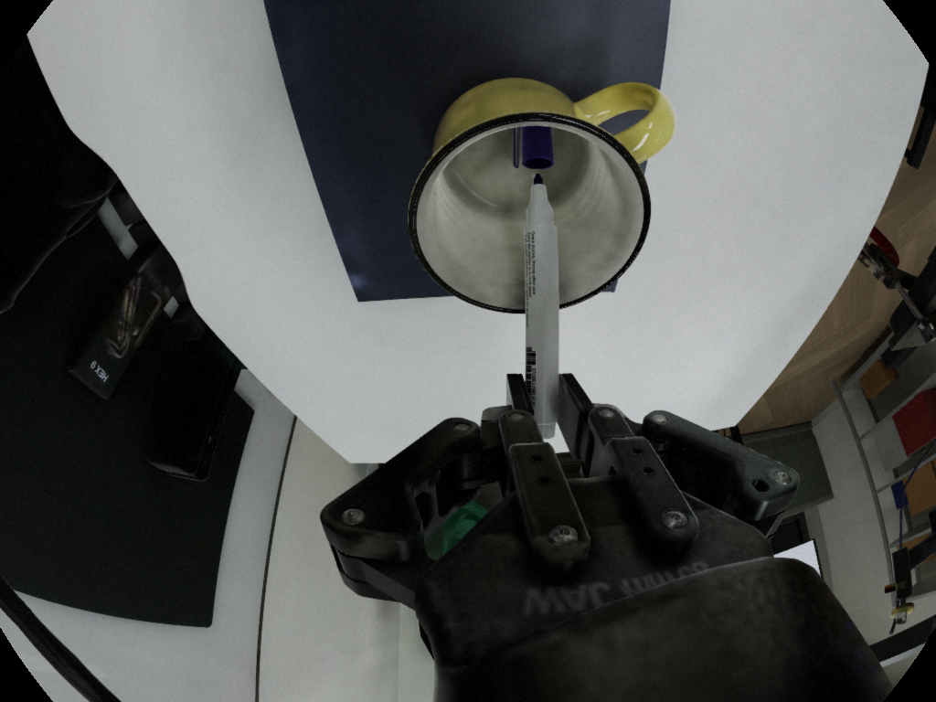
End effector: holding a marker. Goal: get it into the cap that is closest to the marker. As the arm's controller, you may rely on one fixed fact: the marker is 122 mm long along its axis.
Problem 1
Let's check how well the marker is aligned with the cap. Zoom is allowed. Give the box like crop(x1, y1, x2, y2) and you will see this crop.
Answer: crop(480, 140, 580, 240)
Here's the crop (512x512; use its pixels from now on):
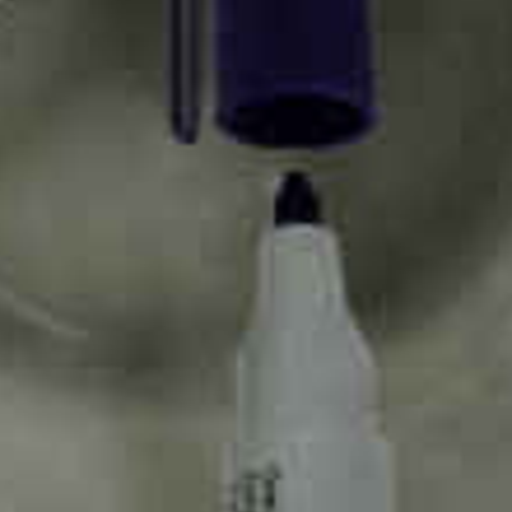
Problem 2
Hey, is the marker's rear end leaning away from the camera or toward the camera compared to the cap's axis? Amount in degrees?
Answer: toward, 6°
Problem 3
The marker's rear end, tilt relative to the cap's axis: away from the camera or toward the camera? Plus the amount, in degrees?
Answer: toward, 6°
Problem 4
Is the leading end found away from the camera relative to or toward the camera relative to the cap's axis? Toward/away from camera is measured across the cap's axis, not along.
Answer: away
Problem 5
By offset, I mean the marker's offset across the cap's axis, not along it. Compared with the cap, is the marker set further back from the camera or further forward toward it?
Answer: Further back
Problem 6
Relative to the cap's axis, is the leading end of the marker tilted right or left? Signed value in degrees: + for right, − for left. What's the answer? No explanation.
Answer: -1
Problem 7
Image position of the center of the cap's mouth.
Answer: [296, 121]
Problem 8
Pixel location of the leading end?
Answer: [295, 172]
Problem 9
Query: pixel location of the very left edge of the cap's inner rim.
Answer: [225, 122]
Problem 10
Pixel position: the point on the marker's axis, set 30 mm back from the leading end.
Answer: [308, 465]
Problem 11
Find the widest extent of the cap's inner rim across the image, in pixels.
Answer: 141 px
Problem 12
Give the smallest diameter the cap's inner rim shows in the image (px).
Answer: 54 px
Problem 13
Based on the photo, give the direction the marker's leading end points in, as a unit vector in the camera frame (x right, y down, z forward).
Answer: [0.01, -1.00, 0.02]
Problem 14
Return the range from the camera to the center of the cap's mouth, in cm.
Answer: 18.6 cm
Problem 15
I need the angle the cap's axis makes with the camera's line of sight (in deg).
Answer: 67°
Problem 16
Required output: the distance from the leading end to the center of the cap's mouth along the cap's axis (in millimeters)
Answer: 4.5 mm
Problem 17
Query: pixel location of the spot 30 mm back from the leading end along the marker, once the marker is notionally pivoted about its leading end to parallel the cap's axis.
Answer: [302, 475]
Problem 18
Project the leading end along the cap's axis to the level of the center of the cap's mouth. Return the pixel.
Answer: [293, 129]
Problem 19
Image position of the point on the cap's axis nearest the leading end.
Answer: [297, 164]
